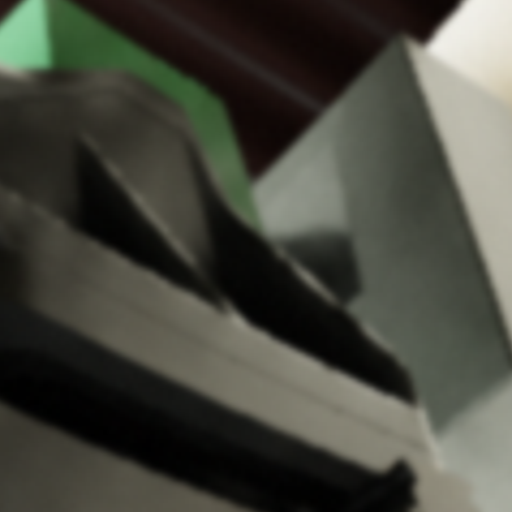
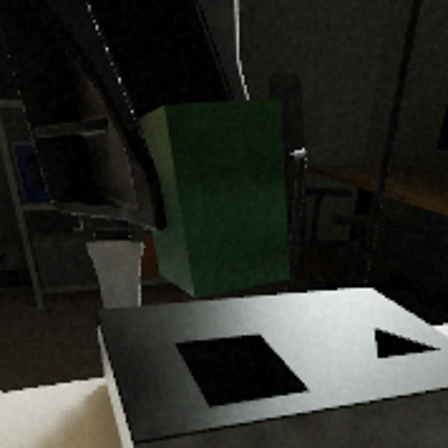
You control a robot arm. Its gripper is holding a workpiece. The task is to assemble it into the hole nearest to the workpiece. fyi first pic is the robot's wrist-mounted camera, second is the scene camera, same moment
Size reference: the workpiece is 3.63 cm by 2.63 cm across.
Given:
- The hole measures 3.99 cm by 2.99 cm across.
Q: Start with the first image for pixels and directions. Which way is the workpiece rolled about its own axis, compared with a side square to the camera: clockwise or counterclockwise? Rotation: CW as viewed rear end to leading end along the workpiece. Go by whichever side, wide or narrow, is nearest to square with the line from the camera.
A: clockwise
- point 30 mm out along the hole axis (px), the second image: (241, 265)
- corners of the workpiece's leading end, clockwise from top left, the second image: (159, 274), (238, 260), (290, 279), (194, 297)
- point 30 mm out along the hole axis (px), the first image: (147, 188)
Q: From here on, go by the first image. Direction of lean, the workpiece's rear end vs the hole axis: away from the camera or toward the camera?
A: toward
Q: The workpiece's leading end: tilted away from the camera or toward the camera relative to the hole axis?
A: away
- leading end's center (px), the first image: (186, 223)
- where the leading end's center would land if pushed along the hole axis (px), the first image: (304, 286)
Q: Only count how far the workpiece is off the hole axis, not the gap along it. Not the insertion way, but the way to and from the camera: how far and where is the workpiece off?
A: 9 mm too close to the camera
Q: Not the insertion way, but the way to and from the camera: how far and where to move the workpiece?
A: 9 mm farther from the camera
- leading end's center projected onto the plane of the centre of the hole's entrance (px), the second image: (219, 354)
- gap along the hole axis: 25 mm
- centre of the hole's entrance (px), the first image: (287, 265)
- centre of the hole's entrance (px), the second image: (237, 365)
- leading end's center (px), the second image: (219, 276)
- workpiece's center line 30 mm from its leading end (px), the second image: (204, 154)
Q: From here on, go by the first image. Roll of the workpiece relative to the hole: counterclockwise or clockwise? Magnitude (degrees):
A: counterclockwise, 2.7°
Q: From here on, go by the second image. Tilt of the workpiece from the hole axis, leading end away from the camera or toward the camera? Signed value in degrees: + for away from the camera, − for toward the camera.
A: -6.2
